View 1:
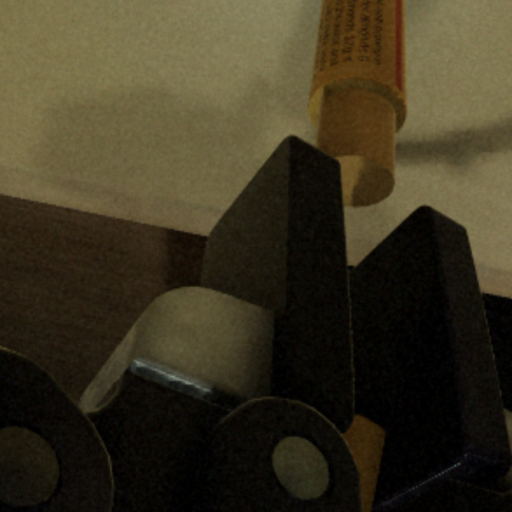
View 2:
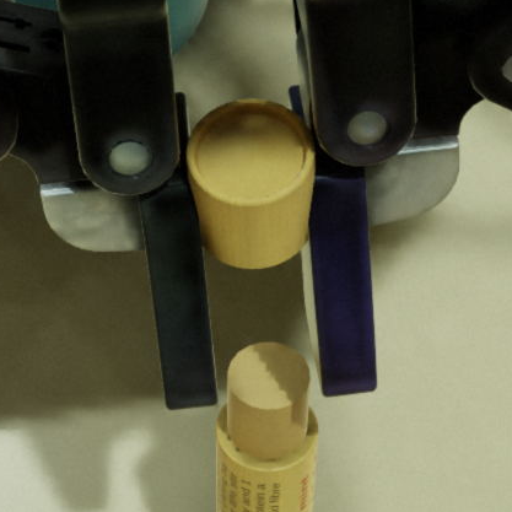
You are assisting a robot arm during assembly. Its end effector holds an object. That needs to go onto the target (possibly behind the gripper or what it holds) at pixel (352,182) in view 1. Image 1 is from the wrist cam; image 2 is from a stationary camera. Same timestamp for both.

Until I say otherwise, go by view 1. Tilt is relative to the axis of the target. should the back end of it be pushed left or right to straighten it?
right
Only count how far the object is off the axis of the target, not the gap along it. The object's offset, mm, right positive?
-2 mm
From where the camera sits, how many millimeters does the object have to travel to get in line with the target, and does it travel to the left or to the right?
2 mm, to the right
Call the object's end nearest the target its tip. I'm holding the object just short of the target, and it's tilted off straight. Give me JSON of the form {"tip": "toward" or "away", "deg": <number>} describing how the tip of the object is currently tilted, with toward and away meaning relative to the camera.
{"tip": "toward", "deg": 4}
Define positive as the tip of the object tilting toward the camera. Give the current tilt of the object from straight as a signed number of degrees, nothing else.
4
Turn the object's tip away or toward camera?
away
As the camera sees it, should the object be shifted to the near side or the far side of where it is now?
the far side
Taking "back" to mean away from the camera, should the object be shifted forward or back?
back
